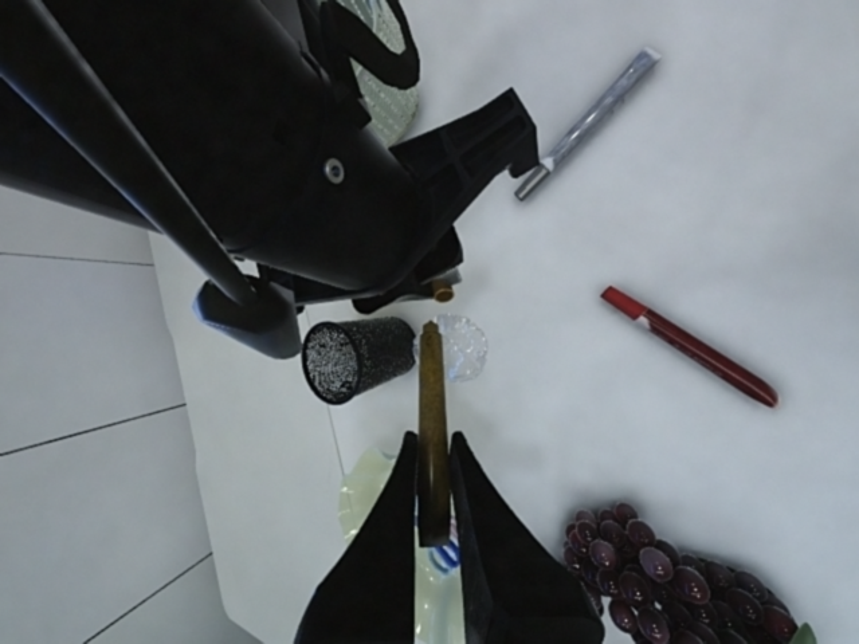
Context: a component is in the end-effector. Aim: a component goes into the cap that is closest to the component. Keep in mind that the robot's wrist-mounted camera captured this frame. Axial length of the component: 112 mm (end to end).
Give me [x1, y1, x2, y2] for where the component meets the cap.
[360, 260, 500, 400]
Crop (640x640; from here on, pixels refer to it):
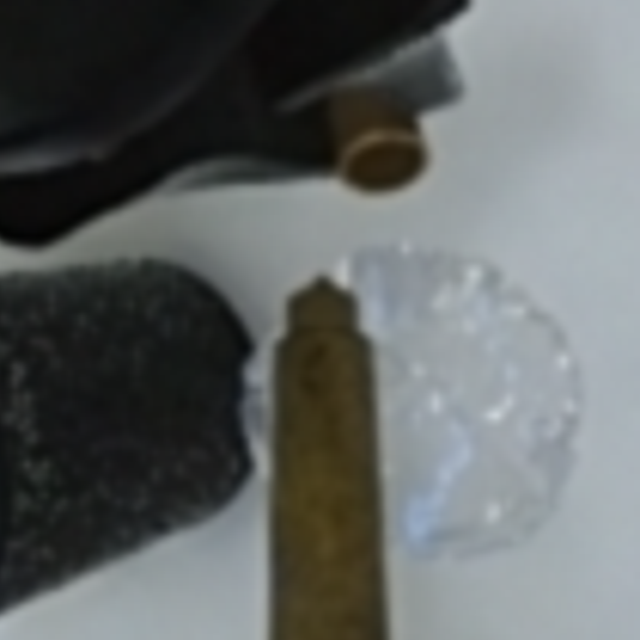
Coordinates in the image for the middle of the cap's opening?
[383, 165]
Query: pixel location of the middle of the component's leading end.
[322, 276]
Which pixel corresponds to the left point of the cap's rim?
[345, 173]
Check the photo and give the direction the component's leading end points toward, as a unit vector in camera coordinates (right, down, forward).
[-0.01, -0.79, 0.61]
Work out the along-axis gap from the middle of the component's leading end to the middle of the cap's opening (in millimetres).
17.1 mm
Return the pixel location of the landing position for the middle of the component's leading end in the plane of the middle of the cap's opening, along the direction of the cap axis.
[306, 184]
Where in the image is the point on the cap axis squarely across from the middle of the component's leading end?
[404, 257]
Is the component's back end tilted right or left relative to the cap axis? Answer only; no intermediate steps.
Left
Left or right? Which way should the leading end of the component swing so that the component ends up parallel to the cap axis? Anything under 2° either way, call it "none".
Left
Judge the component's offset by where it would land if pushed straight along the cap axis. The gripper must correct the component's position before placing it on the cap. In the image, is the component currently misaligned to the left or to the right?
To the left
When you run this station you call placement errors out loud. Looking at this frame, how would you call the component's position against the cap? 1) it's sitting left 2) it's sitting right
1
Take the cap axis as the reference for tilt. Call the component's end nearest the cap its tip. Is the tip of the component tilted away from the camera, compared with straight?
Yes
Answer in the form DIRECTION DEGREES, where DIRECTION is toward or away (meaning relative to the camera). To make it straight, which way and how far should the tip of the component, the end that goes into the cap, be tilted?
toward 4
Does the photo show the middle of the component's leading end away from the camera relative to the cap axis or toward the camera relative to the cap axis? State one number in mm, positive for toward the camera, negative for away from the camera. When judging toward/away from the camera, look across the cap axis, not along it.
-0.7
